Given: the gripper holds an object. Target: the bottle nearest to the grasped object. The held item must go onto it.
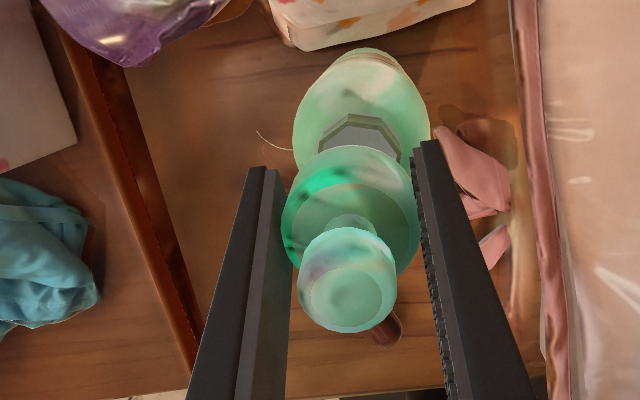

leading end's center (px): (351, 204)
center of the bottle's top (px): (357, 163)
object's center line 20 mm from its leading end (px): (349, 241)
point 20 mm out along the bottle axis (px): (355, 182)
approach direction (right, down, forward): [0.10, -0.33, 0.94]
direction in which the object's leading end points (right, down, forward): [0.08, -0.42, 0.91]
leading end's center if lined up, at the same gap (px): (353, 192)
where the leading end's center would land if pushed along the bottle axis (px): (355, 173)
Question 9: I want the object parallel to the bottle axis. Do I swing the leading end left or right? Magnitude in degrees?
2° right
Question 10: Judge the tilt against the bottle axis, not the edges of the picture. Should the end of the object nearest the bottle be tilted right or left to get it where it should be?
right
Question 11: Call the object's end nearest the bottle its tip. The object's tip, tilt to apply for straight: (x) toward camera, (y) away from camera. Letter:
y
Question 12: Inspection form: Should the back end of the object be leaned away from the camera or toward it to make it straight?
The back end should be leaned 5° toward the camera.
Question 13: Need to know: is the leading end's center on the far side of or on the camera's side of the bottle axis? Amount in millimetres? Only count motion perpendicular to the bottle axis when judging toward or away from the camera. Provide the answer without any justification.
3 mm to the far side
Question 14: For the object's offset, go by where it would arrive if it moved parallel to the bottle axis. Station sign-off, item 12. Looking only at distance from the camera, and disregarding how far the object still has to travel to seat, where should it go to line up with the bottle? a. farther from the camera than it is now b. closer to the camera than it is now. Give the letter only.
b
